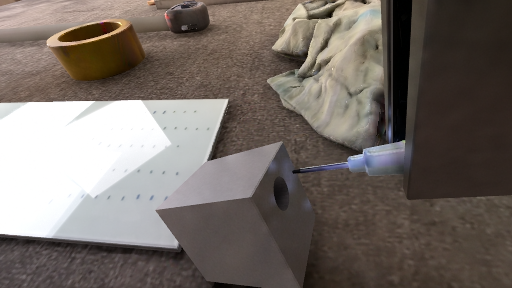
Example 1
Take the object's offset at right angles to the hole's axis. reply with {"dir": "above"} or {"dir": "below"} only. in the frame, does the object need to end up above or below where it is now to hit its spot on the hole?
{"dir": "below"}
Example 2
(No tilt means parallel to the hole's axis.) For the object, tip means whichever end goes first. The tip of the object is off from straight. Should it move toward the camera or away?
away
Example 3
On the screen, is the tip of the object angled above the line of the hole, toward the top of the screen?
Yes
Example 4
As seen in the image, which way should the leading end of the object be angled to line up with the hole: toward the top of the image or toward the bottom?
bottom
